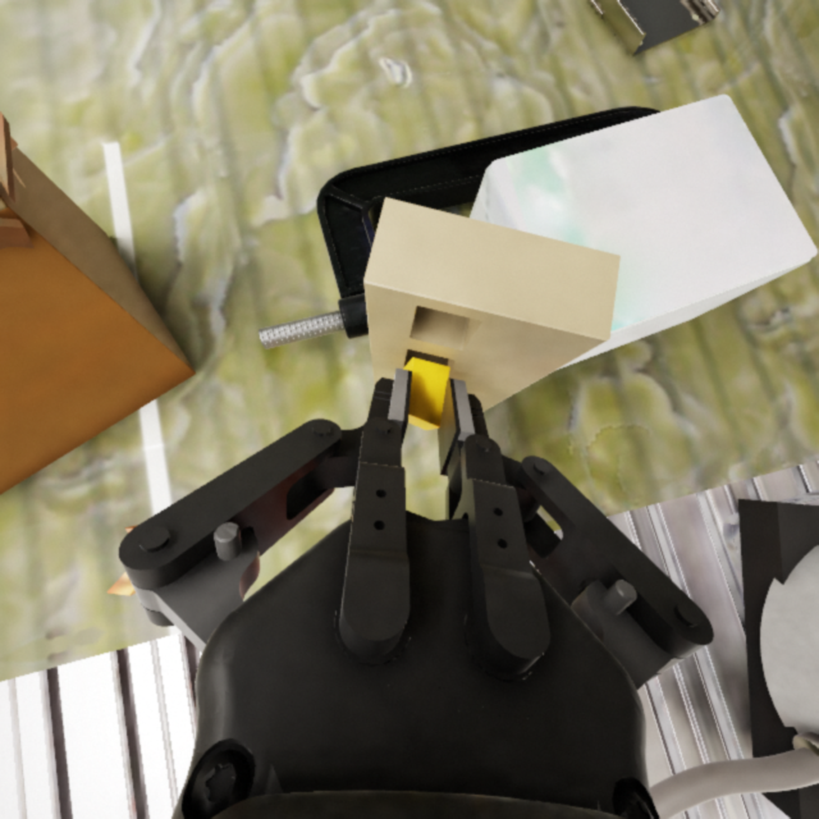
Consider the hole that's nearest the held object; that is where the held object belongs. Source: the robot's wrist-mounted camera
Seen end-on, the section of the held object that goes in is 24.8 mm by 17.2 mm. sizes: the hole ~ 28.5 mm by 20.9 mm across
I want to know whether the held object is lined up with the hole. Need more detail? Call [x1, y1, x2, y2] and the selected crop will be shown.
[360, 320, 490, 450]
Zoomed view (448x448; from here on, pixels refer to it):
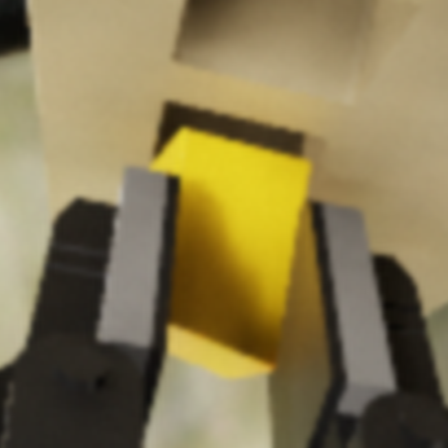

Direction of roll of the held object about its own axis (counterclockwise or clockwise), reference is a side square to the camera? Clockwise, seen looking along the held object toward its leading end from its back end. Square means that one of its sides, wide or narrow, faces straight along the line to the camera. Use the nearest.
Clockwise

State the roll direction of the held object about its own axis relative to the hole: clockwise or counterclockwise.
Clockwise
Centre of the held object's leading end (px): (226, 164)
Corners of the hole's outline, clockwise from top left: (163, 99), (331, 139), (292, 197), (150, 163)
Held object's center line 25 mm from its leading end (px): (188, 347)
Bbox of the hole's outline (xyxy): [150, 99, 331, 197]
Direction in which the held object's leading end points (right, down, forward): [0.20, -0.97, 0.14]
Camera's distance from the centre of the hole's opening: 16.9 cm
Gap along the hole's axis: 1 mm
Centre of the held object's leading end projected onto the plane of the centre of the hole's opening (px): (228, 155)
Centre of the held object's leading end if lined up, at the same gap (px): (231, 162)
